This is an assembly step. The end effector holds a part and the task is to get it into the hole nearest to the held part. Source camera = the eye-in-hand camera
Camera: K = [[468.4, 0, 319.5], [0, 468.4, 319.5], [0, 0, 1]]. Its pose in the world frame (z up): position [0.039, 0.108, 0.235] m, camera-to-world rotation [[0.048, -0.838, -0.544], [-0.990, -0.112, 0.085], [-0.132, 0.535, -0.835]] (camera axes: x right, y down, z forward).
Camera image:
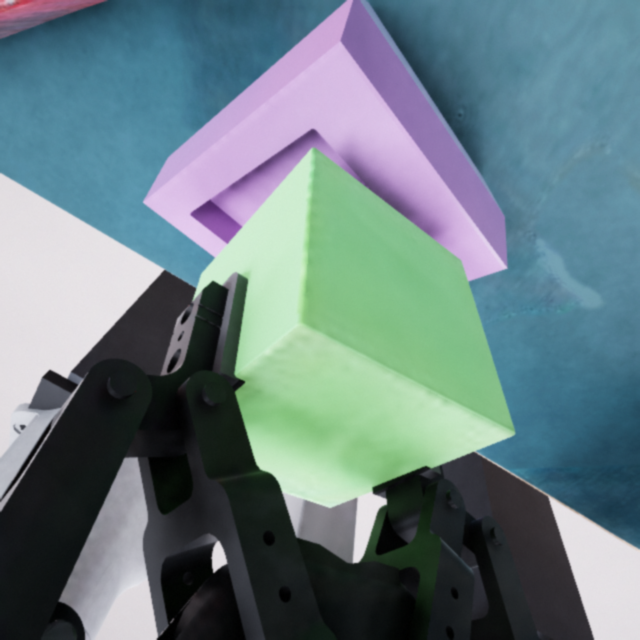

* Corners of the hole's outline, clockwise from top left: [189, 213], [316, 125], [429, 254], [302, 303]

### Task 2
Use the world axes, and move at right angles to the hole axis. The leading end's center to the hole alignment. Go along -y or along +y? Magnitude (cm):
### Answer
+y, 1.21 cm
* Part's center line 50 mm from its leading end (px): [322, 378]
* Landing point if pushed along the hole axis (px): [336, 225]

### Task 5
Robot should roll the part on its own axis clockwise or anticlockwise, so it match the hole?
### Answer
clockwise

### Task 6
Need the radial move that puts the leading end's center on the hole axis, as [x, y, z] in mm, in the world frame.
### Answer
[-6.0, 12.1, -3.1]
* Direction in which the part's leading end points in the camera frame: [0.04, -0.74, 0.67]

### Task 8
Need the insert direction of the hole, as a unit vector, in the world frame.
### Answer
[0.40, -0.04, -0.92]
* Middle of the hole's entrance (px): [307, 233]

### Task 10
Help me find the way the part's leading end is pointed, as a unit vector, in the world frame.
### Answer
[0.26, 0.10, -0.96]

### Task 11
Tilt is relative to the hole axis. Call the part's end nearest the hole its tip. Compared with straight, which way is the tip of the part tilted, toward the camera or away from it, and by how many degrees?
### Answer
Away from the camera, 10°

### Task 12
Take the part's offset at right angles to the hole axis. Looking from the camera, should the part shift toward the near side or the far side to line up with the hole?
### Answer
Far side

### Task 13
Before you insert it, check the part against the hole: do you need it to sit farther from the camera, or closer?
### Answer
Farther
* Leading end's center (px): [327, 267]

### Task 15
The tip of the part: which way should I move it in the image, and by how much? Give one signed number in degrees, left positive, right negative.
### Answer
-6°

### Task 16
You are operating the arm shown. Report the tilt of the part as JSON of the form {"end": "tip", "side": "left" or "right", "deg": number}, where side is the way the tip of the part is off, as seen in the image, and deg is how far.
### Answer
{"end": "tip", "side": "left", "deg": 6}
